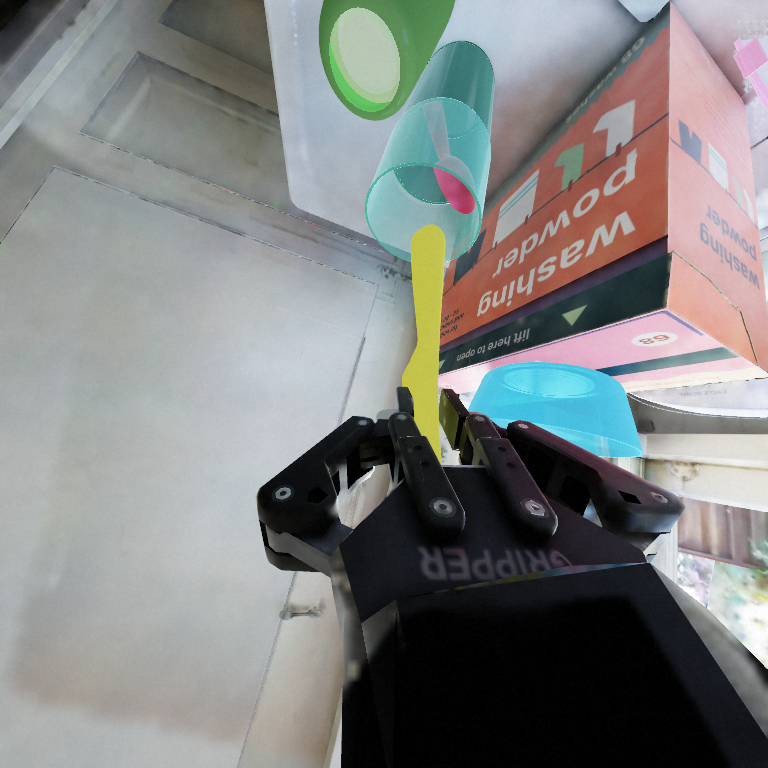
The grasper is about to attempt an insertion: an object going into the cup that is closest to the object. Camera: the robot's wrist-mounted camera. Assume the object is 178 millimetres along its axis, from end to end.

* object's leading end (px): (430, 225)
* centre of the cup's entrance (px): (420, 223)
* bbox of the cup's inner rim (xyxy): [367, 164, 479, 262]
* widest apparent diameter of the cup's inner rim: 113 px
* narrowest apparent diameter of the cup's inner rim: 96 px
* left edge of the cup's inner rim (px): (366, 209)
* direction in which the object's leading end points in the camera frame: [0.05, -0.98, 0.17]
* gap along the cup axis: 2 mm
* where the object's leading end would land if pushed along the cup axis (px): (430, 222)
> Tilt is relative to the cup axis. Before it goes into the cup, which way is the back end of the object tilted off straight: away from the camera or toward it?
The back end is tilted 3° away from the camera.
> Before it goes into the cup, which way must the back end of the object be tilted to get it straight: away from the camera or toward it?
The back end must be tilted 3° toward the camera.
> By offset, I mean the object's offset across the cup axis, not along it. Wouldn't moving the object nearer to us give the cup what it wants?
No
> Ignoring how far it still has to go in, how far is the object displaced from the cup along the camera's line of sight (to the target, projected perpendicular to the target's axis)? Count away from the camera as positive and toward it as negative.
-3 mm
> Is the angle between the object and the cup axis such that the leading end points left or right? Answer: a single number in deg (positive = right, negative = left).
-11
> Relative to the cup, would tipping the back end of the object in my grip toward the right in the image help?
No
